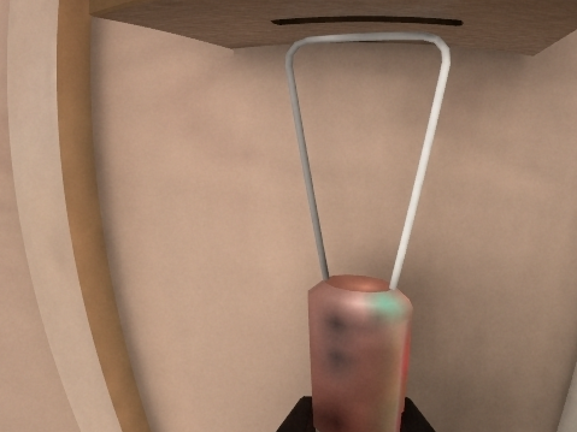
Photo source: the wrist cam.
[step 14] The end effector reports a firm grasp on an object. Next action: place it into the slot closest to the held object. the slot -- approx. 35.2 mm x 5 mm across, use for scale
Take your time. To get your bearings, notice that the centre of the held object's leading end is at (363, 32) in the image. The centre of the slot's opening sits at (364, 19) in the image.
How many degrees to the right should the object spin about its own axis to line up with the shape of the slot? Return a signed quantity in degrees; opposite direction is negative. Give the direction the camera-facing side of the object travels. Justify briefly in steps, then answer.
Across its leading end, its midline runs from (295, 37) to (439, 32)
Matched to the slot, that would run from (291, 36) to (440, 34)
So it's rolled about 8° to the left
Final answer: 8

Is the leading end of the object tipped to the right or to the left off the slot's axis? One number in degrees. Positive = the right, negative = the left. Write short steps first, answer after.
Leading end at (363, 32)
50 mm back along its center line: (359, 286)
If it were straight, that would be at (354, 286)
The difference has a component of 4.9 px to the right
At about 4.88 px/mm, that's 4.9 / 4.88 = 1.0 mm
Its tail end leans asin(1.0 / 50) = 1° that way, so its leading end points to the left
Final answer: -1

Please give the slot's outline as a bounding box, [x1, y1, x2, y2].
[267, 20, 464, 26]

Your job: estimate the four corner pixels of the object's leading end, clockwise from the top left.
(293, 37), (439, 31), (440, 32), (296, 38)

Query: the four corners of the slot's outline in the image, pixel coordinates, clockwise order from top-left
(267, 20), (464, 20), (462, 26), (276, 25)

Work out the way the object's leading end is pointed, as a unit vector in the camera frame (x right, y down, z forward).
[0.01, -0.92, -0.39]

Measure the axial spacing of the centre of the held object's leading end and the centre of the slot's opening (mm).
2.5

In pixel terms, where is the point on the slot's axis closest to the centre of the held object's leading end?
(364, 31)

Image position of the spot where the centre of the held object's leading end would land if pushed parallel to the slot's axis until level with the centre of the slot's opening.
(364, 20)
